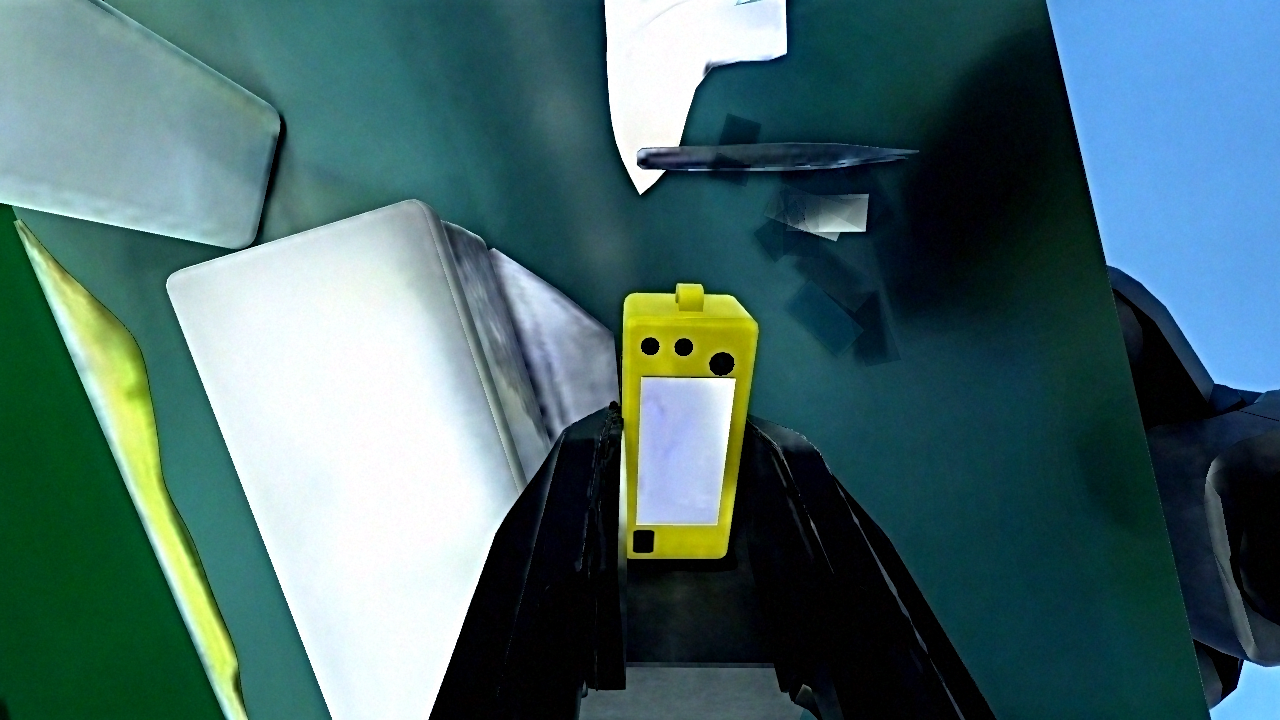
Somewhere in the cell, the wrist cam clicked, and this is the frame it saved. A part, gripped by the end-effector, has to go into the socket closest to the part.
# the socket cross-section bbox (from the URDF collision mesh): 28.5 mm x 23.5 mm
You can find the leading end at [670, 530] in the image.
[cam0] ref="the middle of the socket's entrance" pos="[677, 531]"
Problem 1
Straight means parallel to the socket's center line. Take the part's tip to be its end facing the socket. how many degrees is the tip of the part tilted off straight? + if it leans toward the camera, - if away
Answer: +4.7°

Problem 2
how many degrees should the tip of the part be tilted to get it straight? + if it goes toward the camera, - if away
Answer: -4.7°

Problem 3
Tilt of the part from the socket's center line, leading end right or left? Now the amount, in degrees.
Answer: 0.5° right

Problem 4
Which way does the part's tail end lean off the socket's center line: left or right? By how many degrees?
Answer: 0.5° left

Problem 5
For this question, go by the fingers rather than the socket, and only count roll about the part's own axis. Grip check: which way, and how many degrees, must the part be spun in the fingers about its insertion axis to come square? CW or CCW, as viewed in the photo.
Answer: CW 2.4°

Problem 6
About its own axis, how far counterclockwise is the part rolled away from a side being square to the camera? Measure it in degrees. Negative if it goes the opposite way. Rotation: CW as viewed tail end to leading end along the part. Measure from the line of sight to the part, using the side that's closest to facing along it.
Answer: 8.2

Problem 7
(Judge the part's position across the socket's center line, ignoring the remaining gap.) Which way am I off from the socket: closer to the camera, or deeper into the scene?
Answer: Closer to the camera.
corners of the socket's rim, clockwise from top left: [624, 497], [722, 499], [739, 571], [622, 570]
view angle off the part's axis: 45.9°
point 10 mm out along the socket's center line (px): [679, 504]
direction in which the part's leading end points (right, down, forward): [-0.03, 0.92, 0.39]
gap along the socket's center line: 2.4 mm
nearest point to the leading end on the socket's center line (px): [677, 525]
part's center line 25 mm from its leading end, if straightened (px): [676, 455]
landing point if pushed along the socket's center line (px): [669, 537]
